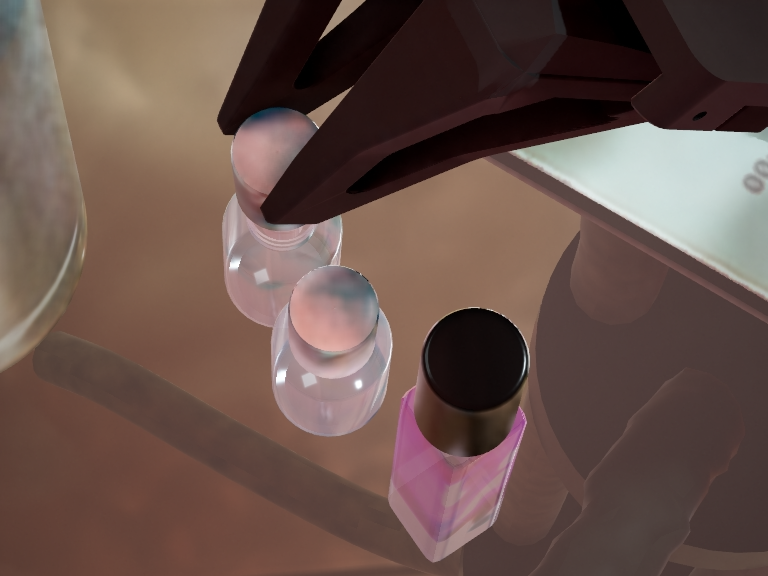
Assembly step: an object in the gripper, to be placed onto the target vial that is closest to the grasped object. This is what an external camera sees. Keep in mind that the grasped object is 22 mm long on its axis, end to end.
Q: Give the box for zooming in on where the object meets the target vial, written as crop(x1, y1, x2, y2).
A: crop(200, 100, 380, 280)
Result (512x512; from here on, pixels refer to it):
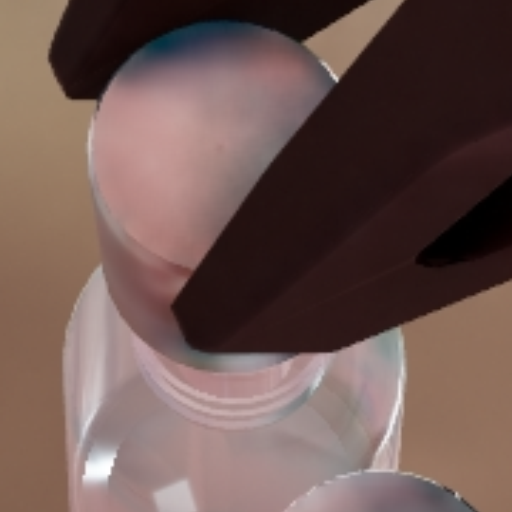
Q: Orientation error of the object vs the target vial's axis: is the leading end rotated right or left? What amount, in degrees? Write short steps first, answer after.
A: Leading end at [230, 249]
20 mm back along its center line: [224, 154]
If it were straight, that would be at [232, 153]
The difference has a component of 7.8 px left
At about 16.22 px/mm, that's 7.8 / 16.22 = 0.5 mm
Its back end leans asin(0.5 / 20) = 1° that way, so its leading end points right
Final answer: Right, 1°
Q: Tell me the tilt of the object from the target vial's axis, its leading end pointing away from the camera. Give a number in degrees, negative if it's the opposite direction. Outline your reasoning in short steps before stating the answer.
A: Leading end at [230, 249]
20 mm back along its center line: [224, 154]
If it were straight, that would be at [232, 153]
The difference has a component of 1.5 px toward the camera
At about 15.45 px/mm, that's 1.5 / 15.45 = 0.1 mm
Its back end leans asin(0.1 / 20) = 0° that way
Final answer: 0
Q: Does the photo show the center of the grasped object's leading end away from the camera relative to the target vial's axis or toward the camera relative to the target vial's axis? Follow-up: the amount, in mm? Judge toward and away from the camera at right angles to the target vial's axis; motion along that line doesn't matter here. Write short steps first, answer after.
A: Leading end at [230, 249], target vial at [235, 289]
Gap along the axis ≈ 19.4 mm
Pushed straight on, it lands at [229, 336]
Its miss has a component of 46.5 px toward the camera
Scale that way ≈ 14.5 px/mm
Offset = 46.5 / 14.5 = 3.2 mm
Final answer: Toward, 3.2 mm
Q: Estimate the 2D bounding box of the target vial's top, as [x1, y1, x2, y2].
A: [142, 200, 328, 378]
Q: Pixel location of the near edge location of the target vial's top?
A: [233, 379]
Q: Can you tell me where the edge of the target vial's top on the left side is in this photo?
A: [141, 288]
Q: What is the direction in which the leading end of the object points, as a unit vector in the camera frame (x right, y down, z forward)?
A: [-0.01, 0.26, 0.97]
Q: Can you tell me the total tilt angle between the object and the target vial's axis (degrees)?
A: 1°
